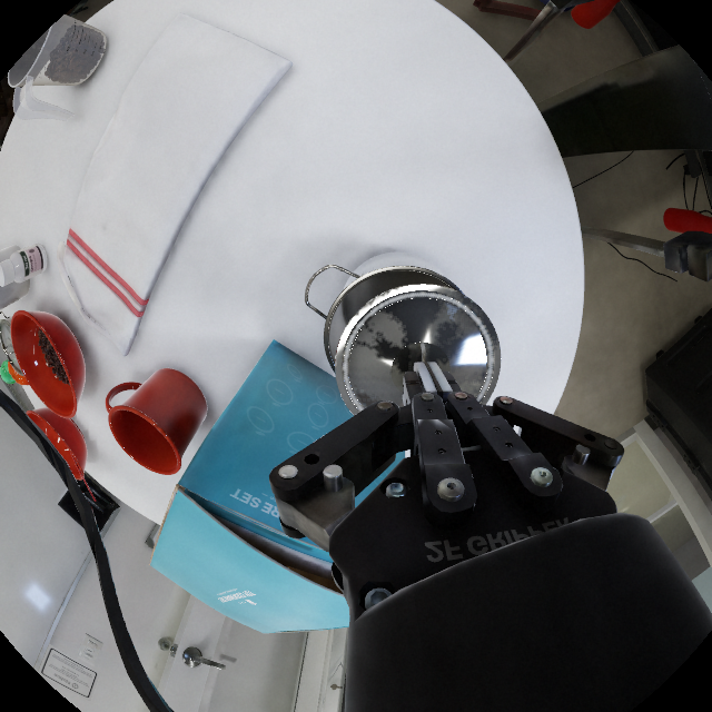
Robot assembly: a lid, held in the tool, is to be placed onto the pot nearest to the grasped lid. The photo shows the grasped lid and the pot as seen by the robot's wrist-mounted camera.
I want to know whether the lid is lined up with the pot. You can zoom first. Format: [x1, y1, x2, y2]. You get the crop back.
[300, 160, 590, 450]
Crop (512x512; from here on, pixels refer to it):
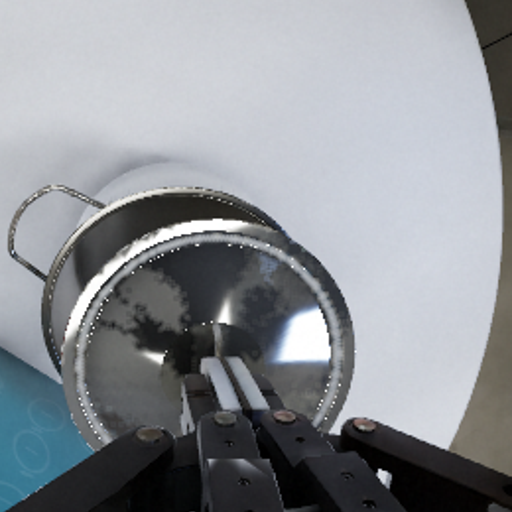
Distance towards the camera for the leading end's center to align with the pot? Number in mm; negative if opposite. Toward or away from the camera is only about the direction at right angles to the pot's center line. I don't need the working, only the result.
11.2
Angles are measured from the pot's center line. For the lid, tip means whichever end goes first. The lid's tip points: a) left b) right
a
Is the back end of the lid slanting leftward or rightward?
It slants rightward.
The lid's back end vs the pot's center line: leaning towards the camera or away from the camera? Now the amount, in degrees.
9 degrees towards
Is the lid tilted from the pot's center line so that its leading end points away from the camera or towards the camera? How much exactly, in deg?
9 degrees away
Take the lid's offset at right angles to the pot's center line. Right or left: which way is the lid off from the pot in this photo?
It's off to the right.
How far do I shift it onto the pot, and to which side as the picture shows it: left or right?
8.3 mm to the left
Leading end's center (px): (211, 368)
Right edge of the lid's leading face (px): (335, 345)
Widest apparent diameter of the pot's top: 275 px
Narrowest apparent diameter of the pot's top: 248 px
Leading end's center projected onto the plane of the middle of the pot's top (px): (207, 348)
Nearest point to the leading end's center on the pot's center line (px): (182, 342)
